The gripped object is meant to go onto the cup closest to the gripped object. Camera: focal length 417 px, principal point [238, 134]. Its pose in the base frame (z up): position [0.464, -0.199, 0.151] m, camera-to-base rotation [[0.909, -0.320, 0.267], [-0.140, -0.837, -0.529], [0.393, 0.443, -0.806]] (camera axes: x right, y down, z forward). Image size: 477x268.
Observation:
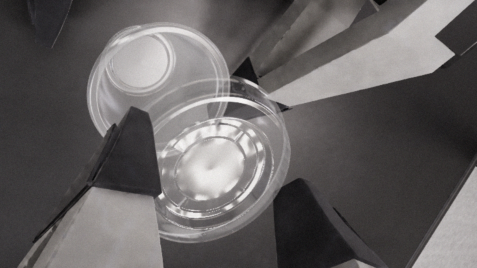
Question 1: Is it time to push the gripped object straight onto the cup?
No. Move the gripped object 0.36 cm to the left and 0.82 cm toward the top of the picture. Then slide it straight on.

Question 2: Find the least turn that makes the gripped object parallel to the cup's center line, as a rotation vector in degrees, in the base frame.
[0, 1, 0]

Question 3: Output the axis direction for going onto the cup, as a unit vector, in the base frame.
[0.00, 0.00, -1.00]

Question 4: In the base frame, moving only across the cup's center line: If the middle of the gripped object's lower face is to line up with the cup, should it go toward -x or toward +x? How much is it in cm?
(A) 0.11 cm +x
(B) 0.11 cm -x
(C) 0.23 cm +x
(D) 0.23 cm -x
D

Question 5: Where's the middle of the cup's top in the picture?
[164, 96]

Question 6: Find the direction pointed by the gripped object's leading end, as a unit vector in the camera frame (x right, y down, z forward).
[-0.38, -0.44, 0.81]

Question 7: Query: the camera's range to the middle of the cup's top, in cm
12.9 cm

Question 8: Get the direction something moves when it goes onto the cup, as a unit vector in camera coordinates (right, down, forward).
[-0.39, -0.44, 0.81]

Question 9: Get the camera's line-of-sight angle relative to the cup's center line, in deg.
26

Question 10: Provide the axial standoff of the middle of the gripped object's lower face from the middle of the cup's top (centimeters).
2.68

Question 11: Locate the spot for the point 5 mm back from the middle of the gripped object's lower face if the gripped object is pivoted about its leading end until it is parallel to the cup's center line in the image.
[211, 170]

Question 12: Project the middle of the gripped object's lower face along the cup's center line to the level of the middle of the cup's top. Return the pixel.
[177, 118]

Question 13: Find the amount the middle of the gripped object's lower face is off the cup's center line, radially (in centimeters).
0.90
